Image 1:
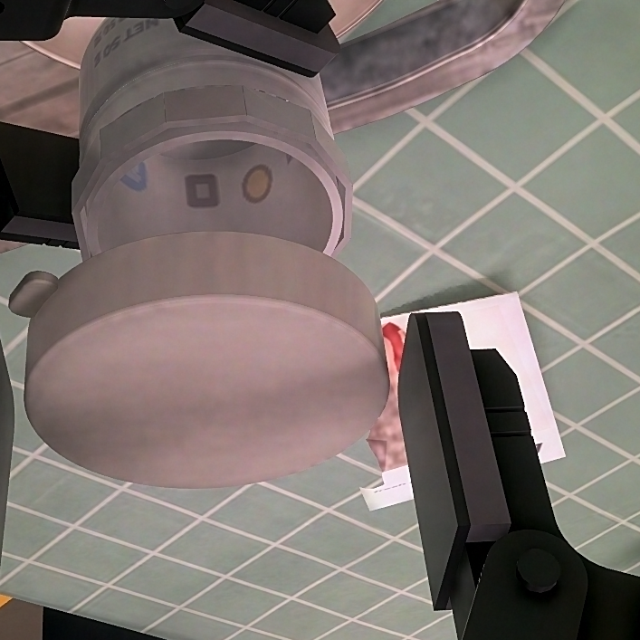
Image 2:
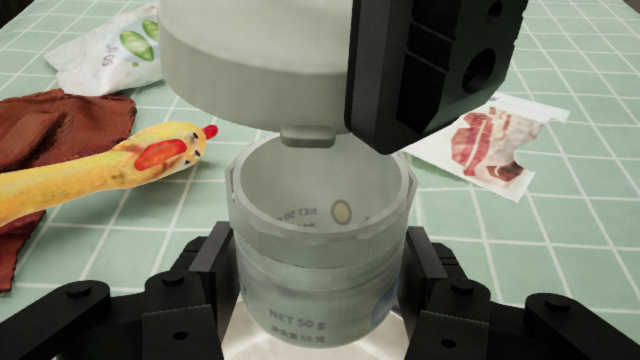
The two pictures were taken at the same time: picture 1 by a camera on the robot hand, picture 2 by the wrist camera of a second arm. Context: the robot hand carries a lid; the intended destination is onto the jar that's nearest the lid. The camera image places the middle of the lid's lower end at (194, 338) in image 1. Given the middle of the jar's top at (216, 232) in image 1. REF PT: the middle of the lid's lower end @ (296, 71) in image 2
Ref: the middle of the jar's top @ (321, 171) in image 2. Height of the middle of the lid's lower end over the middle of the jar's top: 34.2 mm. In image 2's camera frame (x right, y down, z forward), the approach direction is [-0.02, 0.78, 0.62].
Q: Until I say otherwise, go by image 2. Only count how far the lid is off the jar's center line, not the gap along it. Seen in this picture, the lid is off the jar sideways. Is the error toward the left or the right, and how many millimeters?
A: Toward the left, 5.9 mm

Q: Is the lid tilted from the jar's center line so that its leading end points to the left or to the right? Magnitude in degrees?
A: 5 degrees left

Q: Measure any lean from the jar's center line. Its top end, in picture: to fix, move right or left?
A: left

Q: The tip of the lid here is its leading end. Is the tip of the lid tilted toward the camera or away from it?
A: toward

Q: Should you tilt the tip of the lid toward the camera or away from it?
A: away

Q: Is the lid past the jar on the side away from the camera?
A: No

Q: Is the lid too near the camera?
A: Yes

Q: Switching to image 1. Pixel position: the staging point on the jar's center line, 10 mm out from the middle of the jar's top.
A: (220, 272)

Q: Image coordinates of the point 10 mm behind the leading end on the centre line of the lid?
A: (197, 395)

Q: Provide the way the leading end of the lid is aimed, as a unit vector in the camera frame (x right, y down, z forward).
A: [-0.08, -0.82, 0.57]

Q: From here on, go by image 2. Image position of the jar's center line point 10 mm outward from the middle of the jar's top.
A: (322, 139)

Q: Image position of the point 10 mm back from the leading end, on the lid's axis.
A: (300, 23)

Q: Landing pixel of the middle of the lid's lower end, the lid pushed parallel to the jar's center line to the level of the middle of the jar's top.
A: (297, 200)

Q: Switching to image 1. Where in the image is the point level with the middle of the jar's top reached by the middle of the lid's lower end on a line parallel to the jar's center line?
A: (183, 184)

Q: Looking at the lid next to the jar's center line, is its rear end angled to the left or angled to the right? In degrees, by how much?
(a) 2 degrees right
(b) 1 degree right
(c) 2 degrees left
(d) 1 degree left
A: c
